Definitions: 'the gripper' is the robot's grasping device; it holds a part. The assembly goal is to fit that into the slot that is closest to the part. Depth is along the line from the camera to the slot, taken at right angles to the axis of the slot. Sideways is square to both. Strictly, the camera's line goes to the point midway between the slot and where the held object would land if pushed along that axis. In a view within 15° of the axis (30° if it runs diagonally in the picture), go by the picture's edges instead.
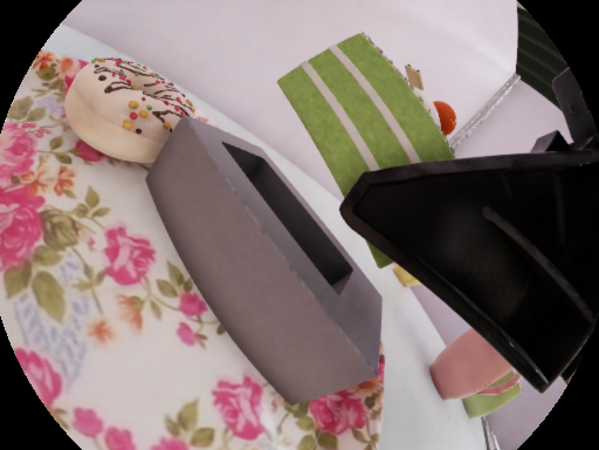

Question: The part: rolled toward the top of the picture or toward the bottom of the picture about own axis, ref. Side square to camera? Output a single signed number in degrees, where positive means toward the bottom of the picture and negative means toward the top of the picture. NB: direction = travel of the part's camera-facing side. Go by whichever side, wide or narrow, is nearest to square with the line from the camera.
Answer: -12

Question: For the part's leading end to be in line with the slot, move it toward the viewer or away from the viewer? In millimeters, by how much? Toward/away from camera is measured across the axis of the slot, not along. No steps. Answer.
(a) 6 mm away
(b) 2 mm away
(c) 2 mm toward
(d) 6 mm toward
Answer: a

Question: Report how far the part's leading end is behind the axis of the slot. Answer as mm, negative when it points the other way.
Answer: -6

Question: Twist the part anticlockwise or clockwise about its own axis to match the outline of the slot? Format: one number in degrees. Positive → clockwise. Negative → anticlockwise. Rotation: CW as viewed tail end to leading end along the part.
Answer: 3

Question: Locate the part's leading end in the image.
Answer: (334, 169)

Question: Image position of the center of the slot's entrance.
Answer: (291, 208)

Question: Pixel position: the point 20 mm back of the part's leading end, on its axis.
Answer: (388, 140)

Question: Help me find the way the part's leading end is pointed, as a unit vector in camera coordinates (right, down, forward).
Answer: [-0.83, 0.44, 0.34]

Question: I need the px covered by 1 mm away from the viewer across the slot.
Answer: 0.8

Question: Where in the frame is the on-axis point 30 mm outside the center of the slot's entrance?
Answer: (352, 151)

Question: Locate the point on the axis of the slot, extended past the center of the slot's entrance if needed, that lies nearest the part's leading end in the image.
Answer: (333, 169)

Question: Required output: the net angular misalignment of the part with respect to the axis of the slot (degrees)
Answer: 13
